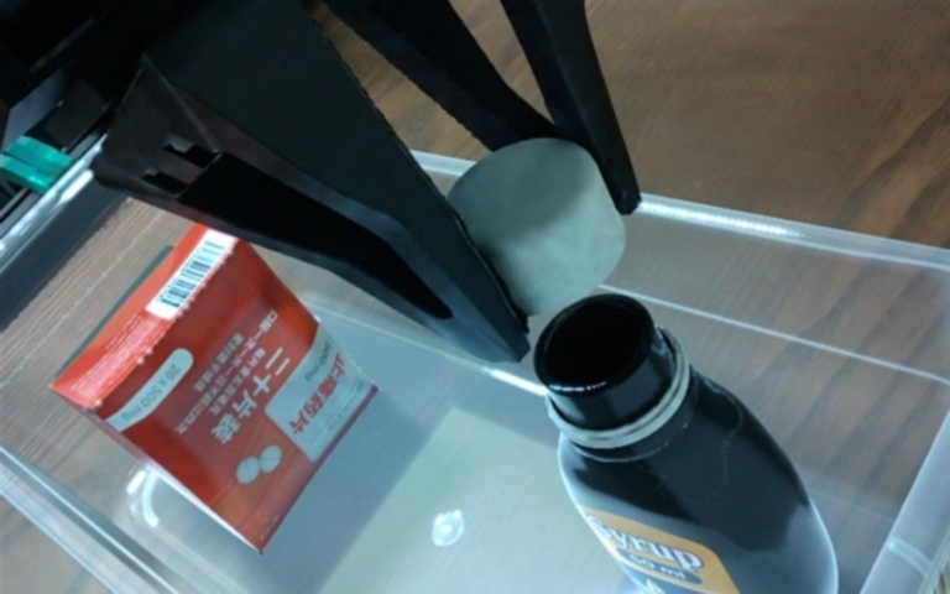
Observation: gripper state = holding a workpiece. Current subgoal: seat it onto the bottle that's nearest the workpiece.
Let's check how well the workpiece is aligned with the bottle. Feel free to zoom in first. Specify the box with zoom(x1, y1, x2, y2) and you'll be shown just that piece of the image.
zoom(430, 130, 760, 460)
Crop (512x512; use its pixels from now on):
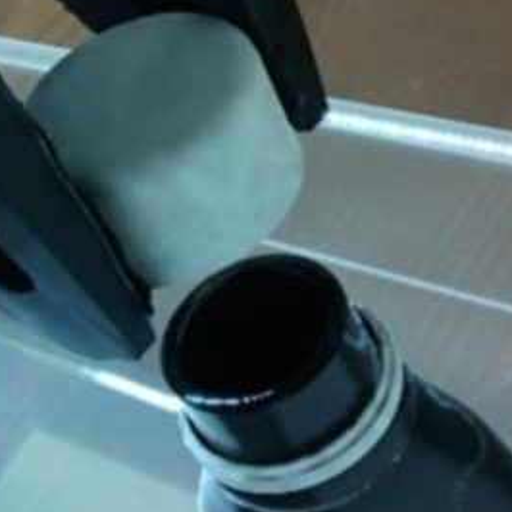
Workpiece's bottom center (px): (179, 194)
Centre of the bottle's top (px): (250, 328)
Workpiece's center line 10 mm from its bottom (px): (148, 132)
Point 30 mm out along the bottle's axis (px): (149, 166)
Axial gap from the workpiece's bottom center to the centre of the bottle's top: 21 mm
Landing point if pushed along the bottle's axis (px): (245, 302)
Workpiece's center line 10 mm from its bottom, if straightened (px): (143, 136)

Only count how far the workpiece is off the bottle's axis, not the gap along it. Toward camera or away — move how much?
4 mm toward the camera.

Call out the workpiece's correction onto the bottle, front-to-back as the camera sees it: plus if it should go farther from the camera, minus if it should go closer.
-4 mm

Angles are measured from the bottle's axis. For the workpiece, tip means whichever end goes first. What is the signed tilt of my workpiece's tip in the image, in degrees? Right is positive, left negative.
-4°

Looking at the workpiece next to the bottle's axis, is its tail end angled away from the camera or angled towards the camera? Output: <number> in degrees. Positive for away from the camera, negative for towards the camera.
1
